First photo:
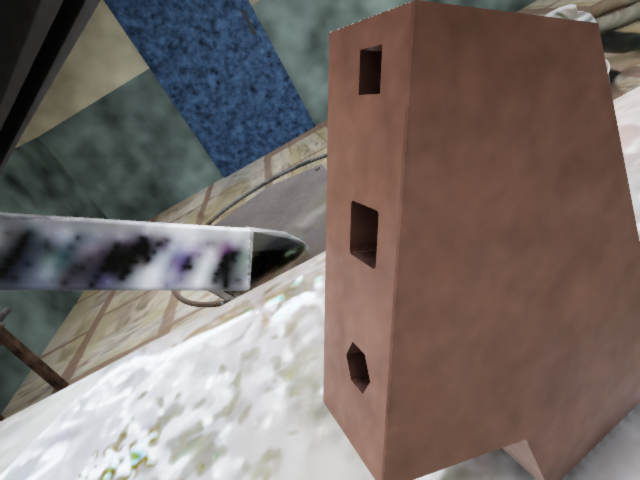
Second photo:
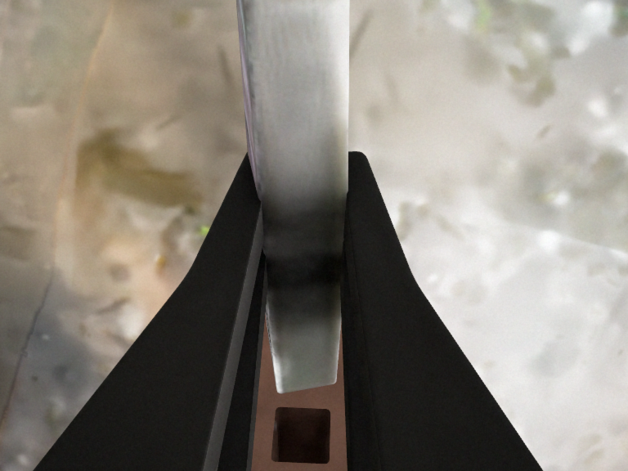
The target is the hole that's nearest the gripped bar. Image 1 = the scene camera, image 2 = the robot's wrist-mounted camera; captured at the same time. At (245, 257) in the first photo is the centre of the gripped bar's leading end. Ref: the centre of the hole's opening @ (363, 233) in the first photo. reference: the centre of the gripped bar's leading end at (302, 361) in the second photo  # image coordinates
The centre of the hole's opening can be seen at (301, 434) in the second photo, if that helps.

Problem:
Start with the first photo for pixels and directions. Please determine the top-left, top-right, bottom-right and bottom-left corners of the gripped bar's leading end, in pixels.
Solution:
(239, 227), (254, 228), (251, 291), (236, 283)

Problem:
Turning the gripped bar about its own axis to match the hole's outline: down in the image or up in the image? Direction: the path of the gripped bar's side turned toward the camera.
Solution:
Down

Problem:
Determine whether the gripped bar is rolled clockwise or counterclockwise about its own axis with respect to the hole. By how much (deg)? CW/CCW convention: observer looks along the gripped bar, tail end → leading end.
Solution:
13 degrees counterclockwise

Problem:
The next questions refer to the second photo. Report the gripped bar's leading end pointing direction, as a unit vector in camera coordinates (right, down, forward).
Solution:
[0.00, 0.53, 0.85]

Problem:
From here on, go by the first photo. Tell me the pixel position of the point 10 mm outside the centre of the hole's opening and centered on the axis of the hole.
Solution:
(331, 237)

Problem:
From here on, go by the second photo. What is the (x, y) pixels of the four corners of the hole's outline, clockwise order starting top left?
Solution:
(275, 406), (330, 409), (329, 464), (270, 461)

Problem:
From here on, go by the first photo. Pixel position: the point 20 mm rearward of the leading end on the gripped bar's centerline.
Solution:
(163, 255)

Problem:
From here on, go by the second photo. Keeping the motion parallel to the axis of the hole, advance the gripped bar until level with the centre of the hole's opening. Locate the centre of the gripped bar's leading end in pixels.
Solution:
(302, 424)

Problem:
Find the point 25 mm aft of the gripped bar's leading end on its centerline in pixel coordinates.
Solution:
(300, 317)

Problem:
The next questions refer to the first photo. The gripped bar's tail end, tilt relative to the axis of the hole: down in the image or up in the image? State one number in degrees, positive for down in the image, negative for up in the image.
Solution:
-8

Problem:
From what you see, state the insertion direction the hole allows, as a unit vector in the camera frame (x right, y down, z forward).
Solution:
[0.92, -0.10, 0.37]

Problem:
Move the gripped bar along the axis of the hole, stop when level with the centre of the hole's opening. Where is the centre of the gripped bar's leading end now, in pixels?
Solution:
(362, 244)

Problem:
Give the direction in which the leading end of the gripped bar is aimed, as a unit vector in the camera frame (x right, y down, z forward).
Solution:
[0.91, 0.04, 0.42]

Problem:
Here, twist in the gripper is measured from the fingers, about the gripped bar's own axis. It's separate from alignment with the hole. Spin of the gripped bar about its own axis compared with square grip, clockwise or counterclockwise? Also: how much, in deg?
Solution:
12 degrees counterclockwise

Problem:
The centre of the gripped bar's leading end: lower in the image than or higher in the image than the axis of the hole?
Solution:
Lower

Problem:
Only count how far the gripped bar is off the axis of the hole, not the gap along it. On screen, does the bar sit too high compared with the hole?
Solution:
No

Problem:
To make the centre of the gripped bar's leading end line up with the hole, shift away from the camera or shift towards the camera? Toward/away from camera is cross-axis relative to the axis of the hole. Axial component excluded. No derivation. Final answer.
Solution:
Towards

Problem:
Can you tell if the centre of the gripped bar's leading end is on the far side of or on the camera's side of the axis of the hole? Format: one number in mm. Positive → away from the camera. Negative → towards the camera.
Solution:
0.9

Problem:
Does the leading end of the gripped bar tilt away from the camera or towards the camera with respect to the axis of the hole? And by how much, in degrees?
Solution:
3 degrees away

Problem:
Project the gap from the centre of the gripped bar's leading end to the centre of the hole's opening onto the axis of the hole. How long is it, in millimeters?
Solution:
34.2 mm

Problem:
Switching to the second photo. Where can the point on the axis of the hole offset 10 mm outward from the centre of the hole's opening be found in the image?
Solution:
(301, 418)

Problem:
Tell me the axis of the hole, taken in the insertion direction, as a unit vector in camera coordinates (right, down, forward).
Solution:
[-0.01, 0.65, 0.76]

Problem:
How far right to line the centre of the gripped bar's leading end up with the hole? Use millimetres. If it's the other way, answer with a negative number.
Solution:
-0.1

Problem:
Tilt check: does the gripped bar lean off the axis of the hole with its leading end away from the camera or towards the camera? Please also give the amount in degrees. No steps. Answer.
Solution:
9 degrees away

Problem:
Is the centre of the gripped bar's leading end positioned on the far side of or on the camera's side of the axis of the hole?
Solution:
Far side

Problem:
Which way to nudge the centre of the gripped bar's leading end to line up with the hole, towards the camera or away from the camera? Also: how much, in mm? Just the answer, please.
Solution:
3.0 mm towards
